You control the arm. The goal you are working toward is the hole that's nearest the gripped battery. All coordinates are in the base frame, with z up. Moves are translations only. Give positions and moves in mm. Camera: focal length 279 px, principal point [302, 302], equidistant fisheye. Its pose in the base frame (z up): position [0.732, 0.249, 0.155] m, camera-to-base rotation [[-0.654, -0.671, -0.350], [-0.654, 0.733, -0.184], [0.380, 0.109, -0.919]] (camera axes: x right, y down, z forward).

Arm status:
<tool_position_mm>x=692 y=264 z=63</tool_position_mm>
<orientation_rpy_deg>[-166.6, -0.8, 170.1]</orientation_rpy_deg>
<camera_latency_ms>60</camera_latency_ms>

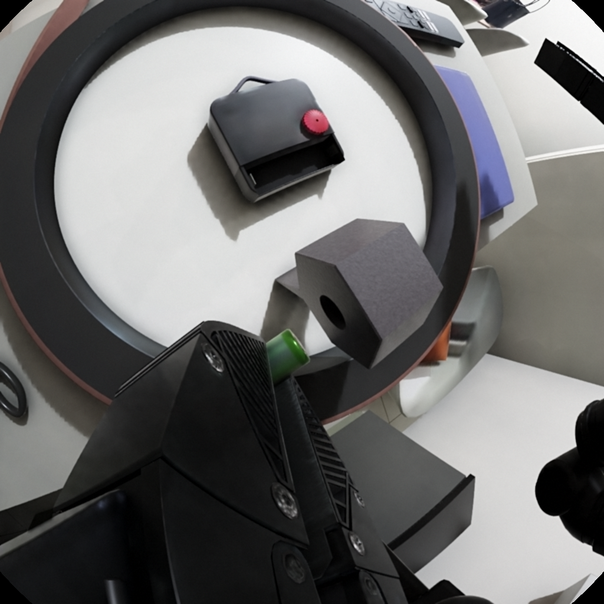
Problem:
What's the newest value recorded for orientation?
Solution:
[-166.6, -0.8, 170.1]
